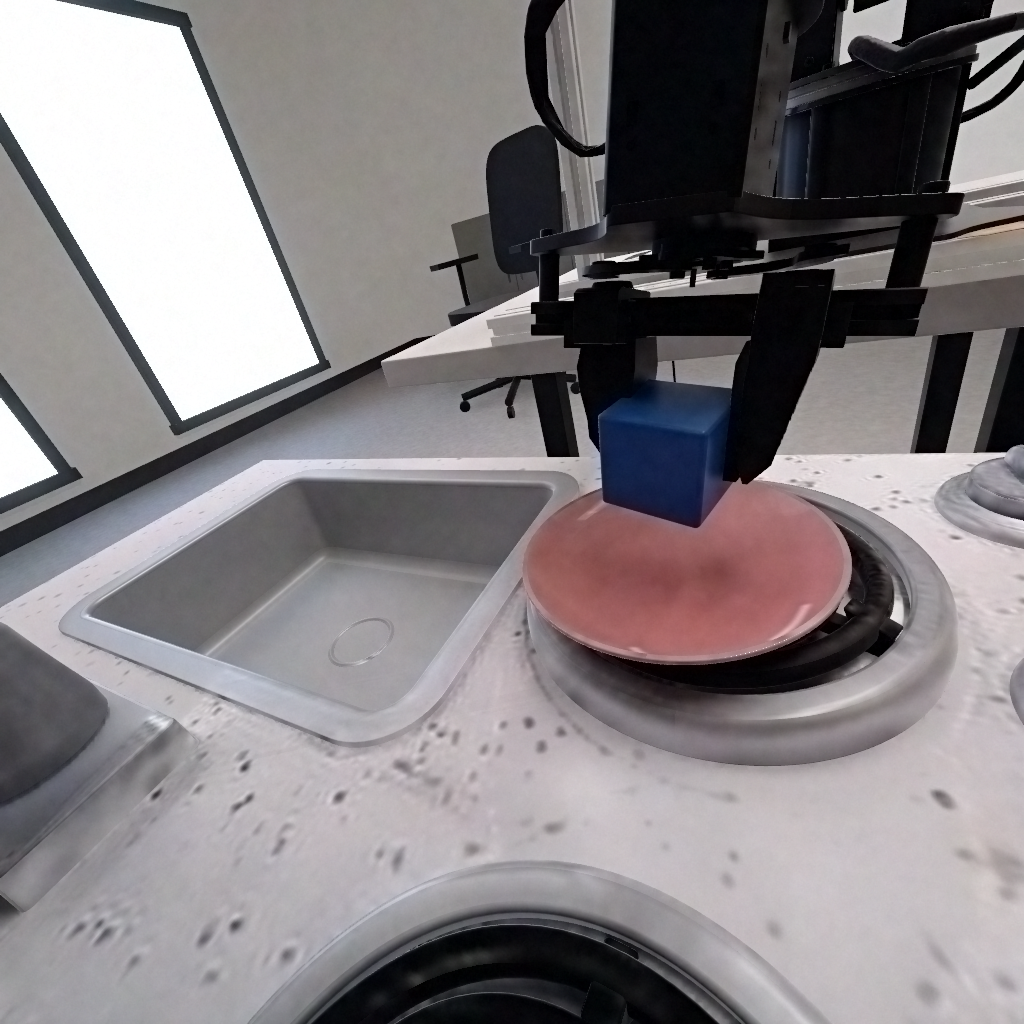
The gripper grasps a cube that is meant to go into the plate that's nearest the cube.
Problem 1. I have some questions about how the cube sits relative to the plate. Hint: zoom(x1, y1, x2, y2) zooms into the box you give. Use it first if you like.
zoom(340, 180, 930, 770)
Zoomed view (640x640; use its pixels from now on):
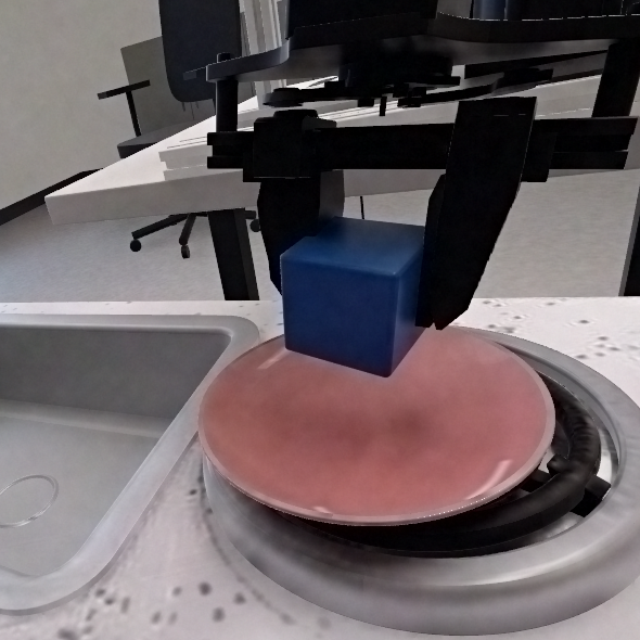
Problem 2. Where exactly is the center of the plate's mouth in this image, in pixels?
[356, 394]
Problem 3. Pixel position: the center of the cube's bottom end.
[356, 338]
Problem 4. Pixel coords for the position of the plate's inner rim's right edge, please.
[536, 385]
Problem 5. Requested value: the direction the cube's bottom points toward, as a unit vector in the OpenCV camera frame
[0.15, 0.82, 0.56]
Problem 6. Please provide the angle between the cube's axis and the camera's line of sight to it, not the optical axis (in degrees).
57
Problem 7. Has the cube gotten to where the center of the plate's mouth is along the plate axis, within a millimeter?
no
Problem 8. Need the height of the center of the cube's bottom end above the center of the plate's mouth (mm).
19
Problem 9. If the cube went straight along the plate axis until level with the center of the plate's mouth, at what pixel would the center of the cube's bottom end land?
[360, 392]
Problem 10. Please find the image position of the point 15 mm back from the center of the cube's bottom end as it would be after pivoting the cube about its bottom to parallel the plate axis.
[352, 290]
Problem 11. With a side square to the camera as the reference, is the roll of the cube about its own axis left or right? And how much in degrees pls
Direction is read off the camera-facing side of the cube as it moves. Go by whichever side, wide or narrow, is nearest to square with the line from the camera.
24 degrees left
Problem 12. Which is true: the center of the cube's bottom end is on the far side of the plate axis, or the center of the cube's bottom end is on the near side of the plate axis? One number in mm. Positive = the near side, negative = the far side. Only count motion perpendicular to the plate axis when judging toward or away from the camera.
-1
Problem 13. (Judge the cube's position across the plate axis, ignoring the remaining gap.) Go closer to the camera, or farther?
Closer.
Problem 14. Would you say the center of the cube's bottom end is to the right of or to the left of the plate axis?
right
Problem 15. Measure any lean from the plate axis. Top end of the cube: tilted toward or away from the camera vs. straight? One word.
toward
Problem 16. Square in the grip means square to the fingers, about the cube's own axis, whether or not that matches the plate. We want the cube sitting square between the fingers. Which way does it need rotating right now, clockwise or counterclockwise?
It needs rotating counterclockwise, by 8°.
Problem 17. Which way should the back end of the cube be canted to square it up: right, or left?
It should be canted left.
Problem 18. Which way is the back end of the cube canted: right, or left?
It's canted right.
